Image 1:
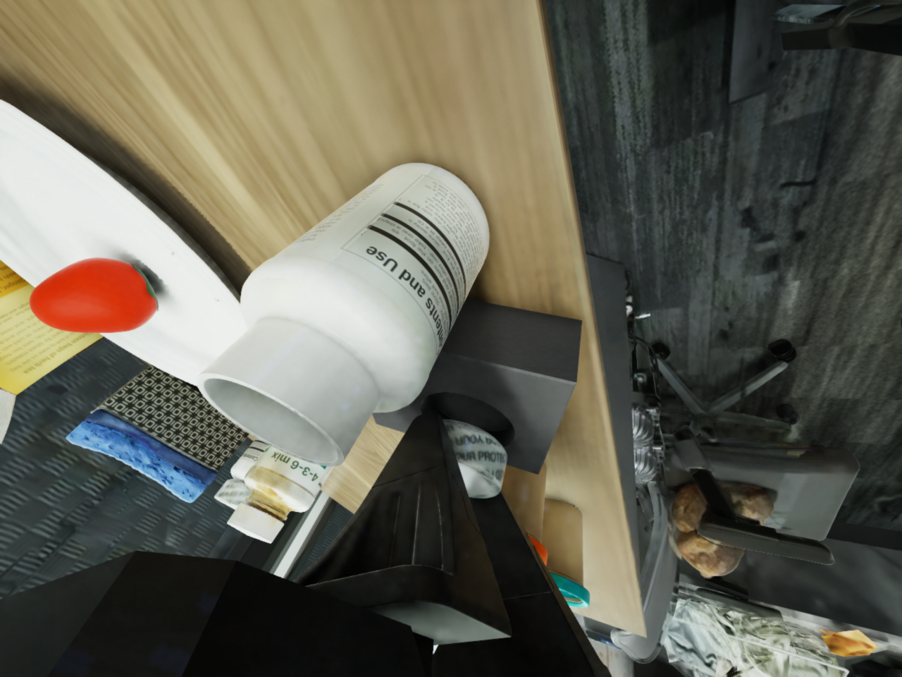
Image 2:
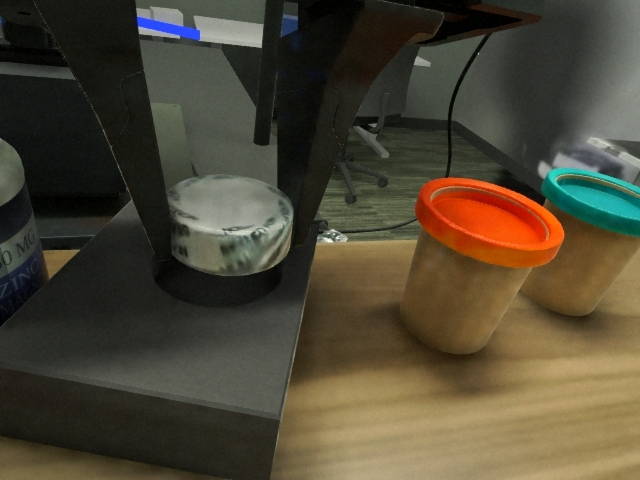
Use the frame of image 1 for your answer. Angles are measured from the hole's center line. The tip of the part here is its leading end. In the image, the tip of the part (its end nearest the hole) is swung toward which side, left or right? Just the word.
left
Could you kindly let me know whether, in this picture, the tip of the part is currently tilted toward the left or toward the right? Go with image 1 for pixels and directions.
The tip is tilted toward the left.
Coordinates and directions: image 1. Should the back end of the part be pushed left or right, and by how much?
Left, 2°
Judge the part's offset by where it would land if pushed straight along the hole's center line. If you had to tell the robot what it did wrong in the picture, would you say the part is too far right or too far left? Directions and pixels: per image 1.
I'd say it's too far right.
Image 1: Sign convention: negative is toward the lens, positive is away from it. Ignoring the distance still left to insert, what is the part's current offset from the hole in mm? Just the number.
2.5
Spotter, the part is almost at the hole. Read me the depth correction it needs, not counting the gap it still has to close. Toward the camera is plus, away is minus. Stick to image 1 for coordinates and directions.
+2.5 mm
